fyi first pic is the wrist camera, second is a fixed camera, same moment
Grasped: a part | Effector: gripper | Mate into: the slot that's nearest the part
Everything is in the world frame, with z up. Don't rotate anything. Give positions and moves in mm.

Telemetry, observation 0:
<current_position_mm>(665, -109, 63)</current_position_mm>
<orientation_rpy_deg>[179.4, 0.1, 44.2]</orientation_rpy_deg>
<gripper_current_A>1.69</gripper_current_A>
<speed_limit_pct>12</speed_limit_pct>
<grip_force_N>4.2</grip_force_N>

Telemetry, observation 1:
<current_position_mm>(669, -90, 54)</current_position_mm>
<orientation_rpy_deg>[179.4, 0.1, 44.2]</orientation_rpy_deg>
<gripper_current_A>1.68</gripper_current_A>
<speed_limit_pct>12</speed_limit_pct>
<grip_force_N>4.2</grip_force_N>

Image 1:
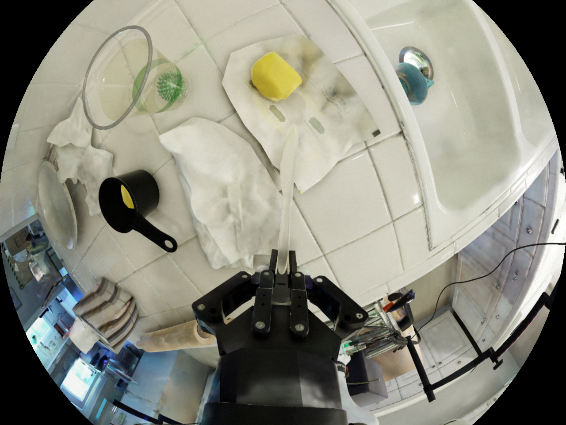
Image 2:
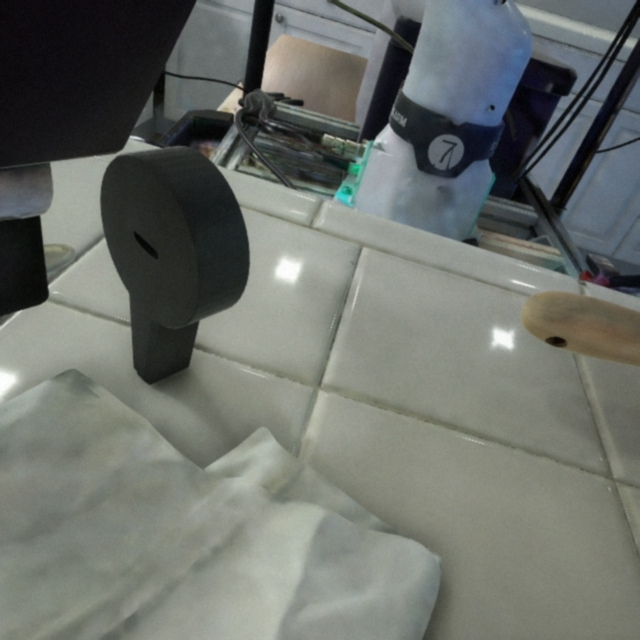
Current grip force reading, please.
4.2 N
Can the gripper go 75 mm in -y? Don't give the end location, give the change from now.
(0, -75, 0)
